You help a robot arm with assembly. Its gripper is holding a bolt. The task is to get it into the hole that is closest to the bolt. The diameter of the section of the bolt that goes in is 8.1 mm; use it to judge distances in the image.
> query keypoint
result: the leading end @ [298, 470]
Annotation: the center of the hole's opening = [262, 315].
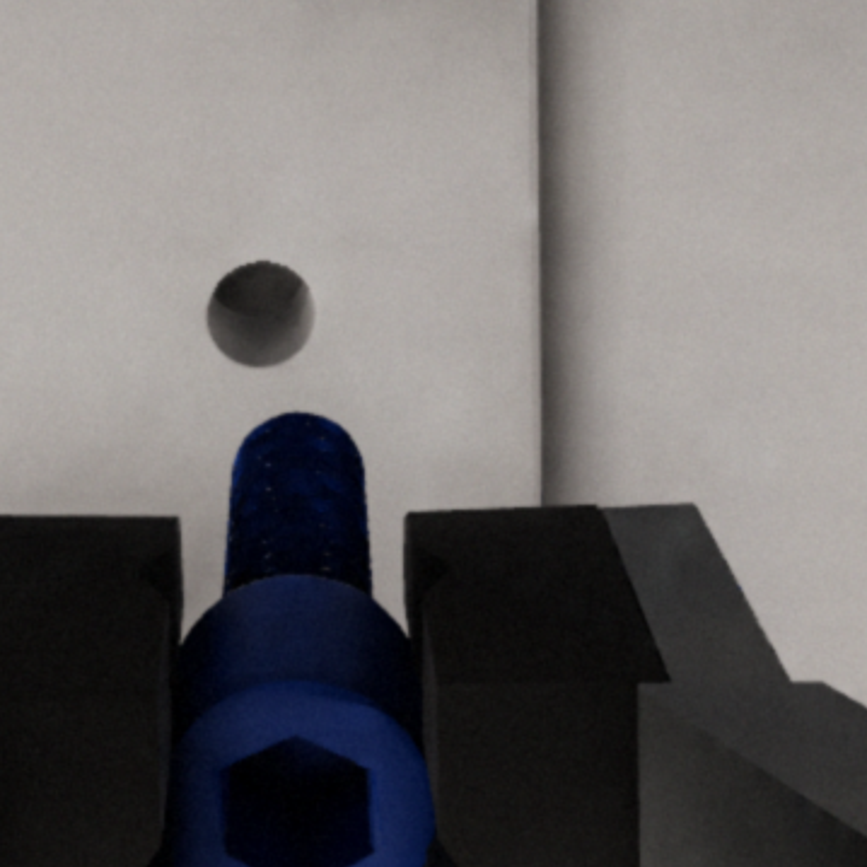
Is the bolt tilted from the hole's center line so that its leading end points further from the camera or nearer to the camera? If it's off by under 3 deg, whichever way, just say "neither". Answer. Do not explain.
neither

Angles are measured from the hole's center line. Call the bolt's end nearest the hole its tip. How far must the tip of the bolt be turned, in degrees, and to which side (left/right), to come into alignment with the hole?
5 degrees, left

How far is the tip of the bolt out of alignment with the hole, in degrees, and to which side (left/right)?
5 degrees, right

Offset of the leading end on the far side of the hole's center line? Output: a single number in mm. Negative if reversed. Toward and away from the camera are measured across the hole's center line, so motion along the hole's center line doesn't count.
-6.3

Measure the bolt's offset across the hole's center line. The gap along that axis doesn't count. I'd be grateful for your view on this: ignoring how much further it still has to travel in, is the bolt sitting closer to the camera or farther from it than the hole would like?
closer
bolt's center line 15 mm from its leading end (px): [297, 624]
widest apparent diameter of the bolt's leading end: 132 px
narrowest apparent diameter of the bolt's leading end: 125 px
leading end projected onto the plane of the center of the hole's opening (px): [261, 240]
